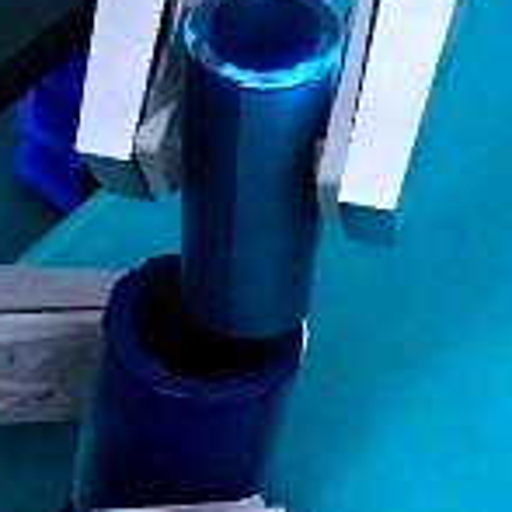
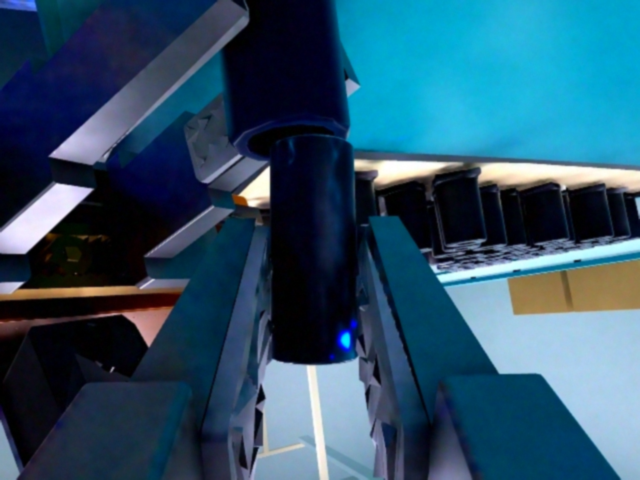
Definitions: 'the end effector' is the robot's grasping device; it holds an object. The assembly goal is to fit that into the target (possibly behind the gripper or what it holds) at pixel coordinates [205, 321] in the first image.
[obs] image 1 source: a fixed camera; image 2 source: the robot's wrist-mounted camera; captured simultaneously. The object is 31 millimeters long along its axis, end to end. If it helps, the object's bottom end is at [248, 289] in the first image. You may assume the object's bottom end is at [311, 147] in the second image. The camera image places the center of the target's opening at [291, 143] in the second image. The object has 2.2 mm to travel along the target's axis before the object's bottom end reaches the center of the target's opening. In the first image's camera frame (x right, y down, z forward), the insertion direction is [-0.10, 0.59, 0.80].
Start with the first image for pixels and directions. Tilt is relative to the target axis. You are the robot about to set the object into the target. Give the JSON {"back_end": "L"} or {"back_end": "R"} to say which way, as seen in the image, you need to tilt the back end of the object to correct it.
{"back_end": "R"}
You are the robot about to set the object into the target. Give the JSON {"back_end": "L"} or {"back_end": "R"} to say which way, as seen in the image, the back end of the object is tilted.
{"back_end": "L"}
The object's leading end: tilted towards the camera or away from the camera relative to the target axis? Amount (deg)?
2 deg away
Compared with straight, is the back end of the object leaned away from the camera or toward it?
Toward the camera
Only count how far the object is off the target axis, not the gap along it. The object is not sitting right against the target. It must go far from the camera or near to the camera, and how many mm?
Near to the camera, by 2.9 mm.
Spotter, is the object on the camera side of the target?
No
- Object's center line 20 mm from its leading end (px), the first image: [257, 132]
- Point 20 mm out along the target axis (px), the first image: [237, 166]
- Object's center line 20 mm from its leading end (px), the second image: [313, 281]
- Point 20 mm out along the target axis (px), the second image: [306, 269]
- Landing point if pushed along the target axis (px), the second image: [310, 133]
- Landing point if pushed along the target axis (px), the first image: [244, 305]
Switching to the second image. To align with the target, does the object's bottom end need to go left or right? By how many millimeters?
3.1 mm left
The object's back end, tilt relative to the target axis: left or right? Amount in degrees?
6 deg left
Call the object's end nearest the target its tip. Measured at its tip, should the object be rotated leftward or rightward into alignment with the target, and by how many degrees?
Leftward, 6°
